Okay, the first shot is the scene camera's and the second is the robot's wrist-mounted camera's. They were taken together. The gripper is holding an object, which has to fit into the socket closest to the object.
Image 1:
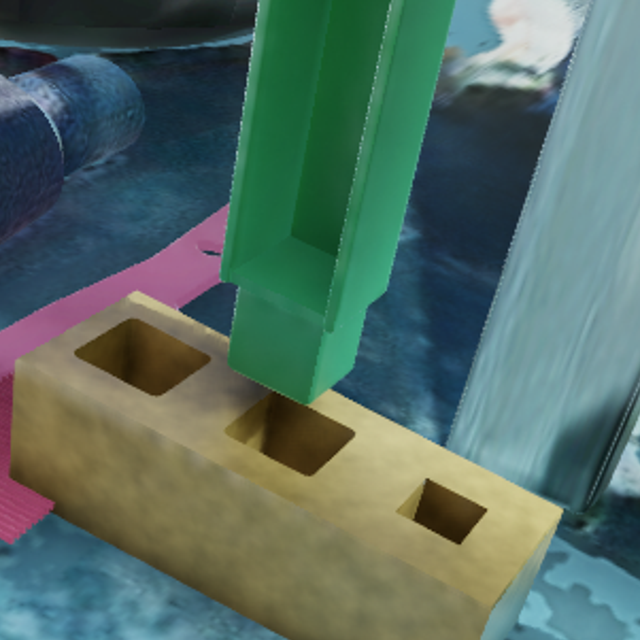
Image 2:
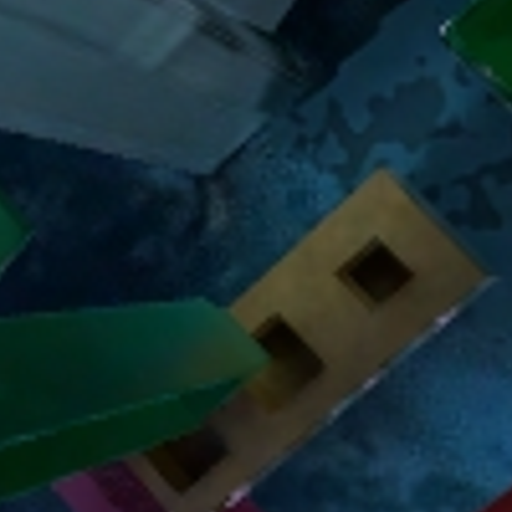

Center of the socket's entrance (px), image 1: [291, 432]
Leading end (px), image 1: [290, 370]
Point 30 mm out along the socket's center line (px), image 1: [325, 282]
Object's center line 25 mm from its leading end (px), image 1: [314, 243]
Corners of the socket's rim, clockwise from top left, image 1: [220, 431], [274, 389], [359, 432], [309, 478]
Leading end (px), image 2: [223, 356]
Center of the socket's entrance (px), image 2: [273, 363]
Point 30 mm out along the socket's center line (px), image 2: [238, 371]
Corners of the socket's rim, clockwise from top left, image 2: [221, 360], [276, 310], [328, 366], [271, 416]
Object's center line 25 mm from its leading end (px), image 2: [189, 364]
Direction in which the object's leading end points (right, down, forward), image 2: [0.48, -0.07, 0.87]
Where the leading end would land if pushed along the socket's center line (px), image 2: [230, 355]
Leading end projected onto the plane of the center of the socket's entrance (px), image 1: [284, 396]
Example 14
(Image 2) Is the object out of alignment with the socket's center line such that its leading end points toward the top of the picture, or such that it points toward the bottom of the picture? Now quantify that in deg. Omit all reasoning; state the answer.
Up, 1°
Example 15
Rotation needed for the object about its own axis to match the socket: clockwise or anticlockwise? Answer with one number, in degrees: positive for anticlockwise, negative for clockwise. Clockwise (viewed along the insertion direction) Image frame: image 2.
0
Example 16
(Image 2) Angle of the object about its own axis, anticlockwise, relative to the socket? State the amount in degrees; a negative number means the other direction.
0
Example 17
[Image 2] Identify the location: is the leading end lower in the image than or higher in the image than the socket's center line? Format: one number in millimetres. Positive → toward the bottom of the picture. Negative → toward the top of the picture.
-2
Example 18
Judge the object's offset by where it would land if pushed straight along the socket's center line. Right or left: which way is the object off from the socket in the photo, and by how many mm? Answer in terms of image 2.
Left, 10 mm
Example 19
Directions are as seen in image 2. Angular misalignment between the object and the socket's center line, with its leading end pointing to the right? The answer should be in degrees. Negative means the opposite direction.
0
